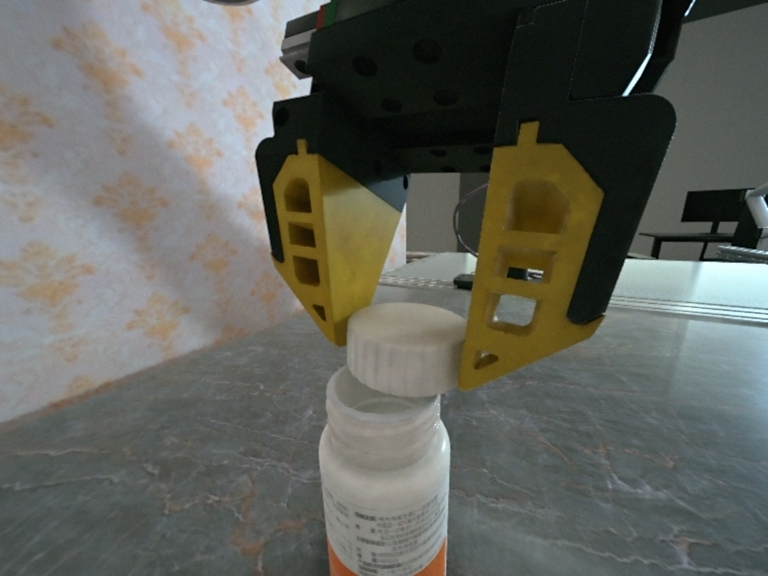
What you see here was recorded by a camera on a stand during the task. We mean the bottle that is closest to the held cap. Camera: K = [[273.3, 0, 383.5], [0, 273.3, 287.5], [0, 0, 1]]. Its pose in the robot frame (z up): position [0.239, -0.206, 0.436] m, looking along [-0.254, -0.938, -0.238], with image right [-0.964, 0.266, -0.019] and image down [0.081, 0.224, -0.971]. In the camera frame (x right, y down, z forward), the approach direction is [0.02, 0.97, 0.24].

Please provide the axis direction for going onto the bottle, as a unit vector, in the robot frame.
[0.00, 0.00, -1.00]

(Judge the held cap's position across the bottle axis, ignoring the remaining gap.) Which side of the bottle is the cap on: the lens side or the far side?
the far side

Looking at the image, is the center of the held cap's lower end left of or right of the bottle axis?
right

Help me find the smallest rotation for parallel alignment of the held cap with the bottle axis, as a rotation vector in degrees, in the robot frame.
[2, 2, 0]

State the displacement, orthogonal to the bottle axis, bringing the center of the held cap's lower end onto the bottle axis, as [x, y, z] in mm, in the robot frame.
[10.6, 6.4, 0.0]

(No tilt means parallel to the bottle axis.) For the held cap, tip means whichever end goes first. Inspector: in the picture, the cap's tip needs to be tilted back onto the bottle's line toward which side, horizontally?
Right

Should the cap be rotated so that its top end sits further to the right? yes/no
no

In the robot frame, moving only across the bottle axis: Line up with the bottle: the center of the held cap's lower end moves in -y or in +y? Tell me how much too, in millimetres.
+y, 6.4 mm

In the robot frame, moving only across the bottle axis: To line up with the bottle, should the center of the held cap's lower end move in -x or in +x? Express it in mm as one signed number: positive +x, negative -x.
10.6

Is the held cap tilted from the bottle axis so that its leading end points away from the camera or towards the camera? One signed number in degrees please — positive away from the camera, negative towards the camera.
1

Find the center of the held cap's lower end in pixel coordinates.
(406, 359)

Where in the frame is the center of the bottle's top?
(382, 381)

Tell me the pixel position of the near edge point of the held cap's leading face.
(410, 397)

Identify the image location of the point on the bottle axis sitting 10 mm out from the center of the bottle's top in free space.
(381, 352)

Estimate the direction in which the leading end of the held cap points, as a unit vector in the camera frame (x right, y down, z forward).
[-0.03, 0.97, 0.26]

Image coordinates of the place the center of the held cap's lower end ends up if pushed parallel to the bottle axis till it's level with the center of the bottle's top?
(406, 366)

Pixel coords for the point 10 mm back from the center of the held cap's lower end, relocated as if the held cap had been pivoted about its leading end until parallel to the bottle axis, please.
(406, 333)
